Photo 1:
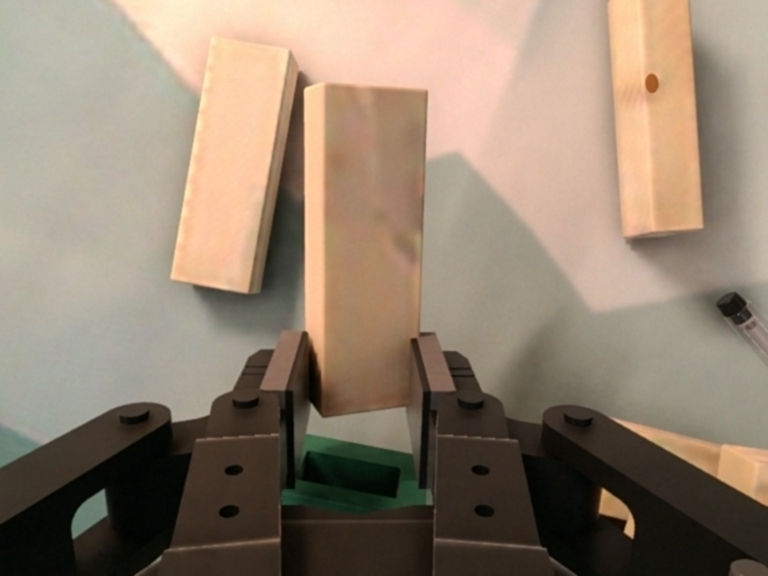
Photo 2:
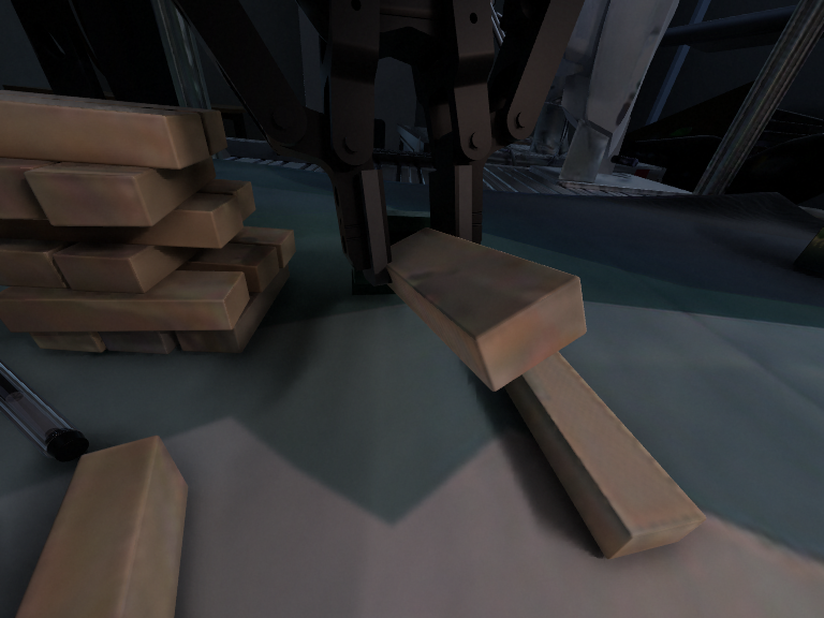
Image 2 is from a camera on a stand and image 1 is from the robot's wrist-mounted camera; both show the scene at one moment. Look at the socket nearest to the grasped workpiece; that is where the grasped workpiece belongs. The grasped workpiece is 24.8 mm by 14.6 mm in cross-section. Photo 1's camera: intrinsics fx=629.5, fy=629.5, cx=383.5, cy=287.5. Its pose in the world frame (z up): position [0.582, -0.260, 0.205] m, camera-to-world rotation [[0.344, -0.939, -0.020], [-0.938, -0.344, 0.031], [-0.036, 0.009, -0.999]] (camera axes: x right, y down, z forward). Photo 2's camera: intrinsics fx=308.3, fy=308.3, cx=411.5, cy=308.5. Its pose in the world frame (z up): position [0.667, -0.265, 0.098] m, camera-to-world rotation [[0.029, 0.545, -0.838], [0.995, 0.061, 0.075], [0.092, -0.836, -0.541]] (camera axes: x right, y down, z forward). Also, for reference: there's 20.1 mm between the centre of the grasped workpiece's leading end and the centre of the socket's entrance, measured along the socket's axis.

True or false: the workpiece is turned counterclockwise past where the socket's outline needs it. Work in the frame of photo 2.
True
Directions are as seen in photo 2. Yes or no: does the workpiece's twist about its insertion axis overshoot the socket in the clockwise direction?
No
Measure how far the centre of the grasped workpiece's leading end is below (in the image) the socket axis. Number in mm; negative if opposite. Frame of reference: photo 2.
-0.2
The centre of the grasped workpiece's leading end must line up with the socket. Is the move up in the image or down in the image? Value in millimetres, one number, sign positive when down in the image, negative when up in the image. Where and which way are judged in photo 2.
0.2
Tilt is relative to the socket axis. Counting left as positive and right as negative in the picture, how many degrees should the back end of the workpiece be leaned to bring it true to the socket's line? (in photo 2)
8.3°
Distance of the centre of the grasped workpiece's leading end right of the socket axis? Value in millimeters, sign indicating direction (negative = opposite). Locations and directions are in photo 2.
0.4
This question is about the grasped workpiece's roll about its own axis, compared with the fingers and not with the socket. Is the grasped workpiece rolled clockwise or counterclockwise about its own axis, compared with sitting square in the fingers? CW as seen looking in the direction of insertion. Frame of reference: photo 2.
counterclockwise
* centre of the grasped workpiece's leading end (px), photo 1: (361, 401)
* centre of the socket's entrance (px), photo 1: (350, 473)
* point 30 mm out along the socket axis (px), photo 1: (369, 364)
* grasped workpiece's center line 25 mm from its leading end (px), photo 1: (362, 304)
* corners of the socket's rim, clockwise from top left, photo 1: (307, 450), (401, 468), (397, 499), (295, 479)
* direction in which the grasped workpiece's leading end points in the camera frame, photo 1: [-0.02, 0.98, 0.21]
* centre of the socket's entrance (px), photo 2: (397, 247)
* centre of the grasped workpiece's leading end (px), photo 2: (406, 256)
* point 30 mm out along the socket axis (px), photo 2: (411, 262)
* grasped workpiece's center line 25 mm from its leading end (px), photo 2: (432, 272)
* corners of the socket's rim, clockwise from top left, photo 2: (369, 230), (425, 231), (423, 264), (369, 264)
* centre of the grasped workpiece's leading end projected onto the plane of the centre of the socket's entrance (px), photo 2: (398, 247)
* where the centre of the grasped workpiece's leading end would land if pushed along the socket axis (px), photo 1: (348, 473)
